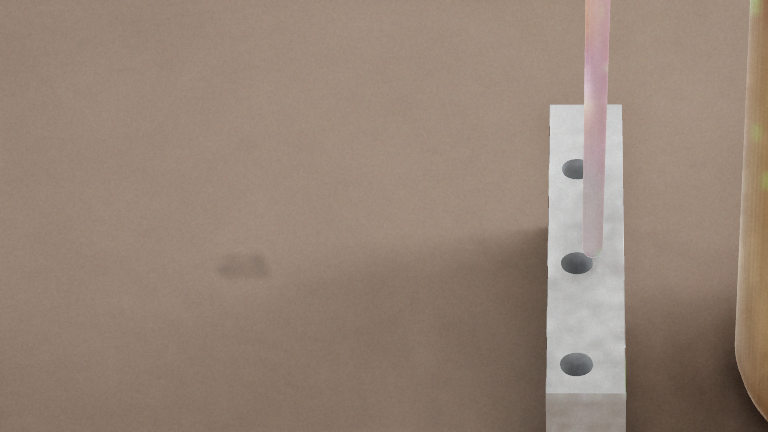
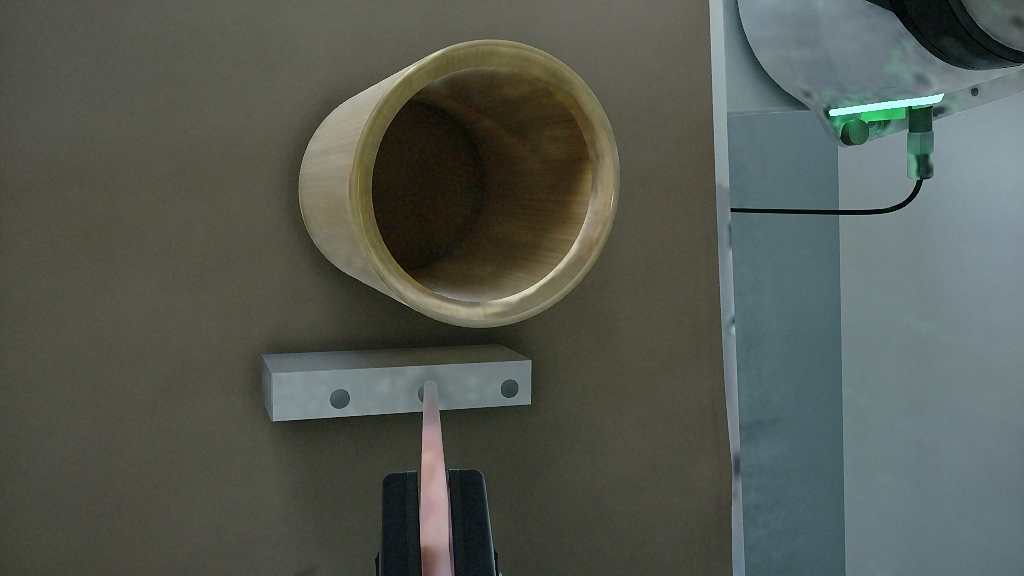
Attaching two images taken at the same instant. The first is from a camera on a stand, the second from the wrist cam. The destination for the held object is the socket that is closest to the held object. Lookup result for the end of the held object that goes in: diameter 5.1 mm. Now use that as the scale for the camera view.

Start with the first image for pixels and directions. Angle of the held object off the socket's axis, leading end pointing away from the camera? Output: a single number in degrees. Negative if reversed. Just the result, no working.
-14
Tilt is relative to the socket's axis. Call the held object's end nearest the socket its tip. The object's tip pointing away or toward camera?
toward
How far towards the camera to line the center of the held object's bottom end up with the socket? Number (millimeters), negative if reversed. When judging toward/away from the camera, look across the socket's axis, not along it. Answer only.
-0.4
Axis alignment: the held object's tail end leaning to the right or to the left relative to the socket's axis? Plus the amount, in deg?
1 deg right
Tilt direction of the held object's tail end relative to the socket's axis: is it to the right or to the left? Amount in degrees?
1 deg right
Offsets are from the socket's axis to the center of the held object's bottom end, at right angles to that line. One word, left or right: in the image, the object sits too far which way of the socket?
right
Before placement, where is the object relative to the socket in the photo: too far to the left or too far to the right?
It's too far to the right.
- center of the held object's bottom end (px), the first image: (592, 255)
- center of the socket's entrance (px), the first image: (576, 263)
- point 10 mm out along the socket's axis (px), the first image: (576, 232)
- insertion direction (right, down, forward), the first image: [0.05, 0.74, 0.68]
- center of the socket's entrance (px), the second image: (427, 393)
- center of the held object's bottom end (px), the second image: (430, 385)
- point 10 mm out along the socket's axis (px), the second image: (433, 399)
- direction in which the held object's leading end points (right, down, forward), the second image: [-0.09, -0.08, 0.99]
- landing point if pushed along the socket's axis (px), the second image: (428, 384)
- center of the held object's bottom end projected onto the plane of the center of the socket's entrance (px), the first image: (592, 264)
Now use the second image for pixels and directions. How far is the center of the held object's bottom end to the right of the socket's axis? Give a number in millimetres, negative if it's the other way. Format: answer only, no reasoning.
+0.4
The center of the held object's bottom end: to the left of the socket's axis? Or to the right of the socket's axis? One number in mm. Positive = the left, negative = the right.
-0.4
